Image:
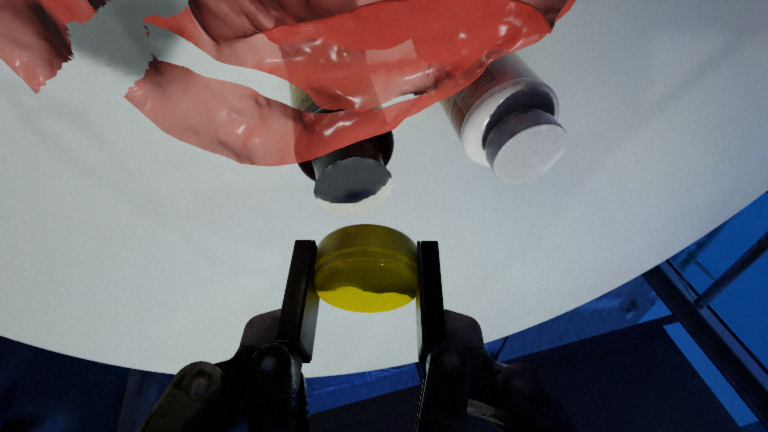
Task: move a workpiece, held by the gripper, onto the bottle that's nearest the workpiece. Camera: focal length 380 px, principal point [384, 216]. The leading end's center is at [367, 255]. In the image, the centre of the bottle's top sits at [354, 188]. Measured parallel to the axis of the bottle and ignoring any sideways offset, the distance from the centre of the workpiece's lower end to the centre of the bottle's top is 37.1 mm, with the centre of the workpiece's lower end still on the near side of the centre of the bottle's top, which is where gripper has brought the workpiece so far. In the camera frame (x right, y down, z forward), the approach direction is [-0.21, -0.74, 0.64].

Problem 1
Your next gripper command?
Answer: Swing the workpiece's back end 12° right, pivoting on its leading end. Then push it straight on.
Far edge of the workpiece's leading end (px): [373, 281]
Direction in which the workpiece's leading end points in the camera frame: [0.01, -0.77, 0.64]
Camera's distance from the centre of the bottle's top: 17.2 cm
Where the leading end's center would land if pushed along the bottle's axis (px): [353, 189]
